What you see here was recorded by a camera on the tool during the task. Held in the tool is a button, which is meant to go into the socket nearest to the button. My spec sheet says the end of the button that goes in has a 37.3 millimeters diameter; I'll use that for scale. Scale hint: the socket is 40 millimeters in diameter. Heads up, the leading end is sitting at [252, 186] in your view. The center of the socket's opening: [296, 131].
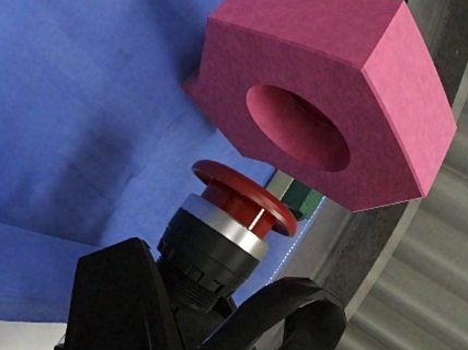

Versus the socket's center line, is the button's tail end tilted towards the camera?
No

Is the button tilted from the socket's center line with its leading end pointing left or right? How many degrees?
4° left
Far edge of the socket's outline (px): [282, 149]
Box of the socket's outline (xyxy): [246, 84, 350, 172]
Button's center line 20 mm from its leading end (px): [214, 241]
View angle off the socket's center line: 65°
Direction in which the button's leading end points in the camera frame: [0.58, -0.81, 0.12]
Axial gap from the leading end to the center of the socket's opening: 23.3 mm
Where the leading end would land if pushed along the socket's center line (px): [295, 130]
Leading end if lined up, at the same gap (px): [253, 187]
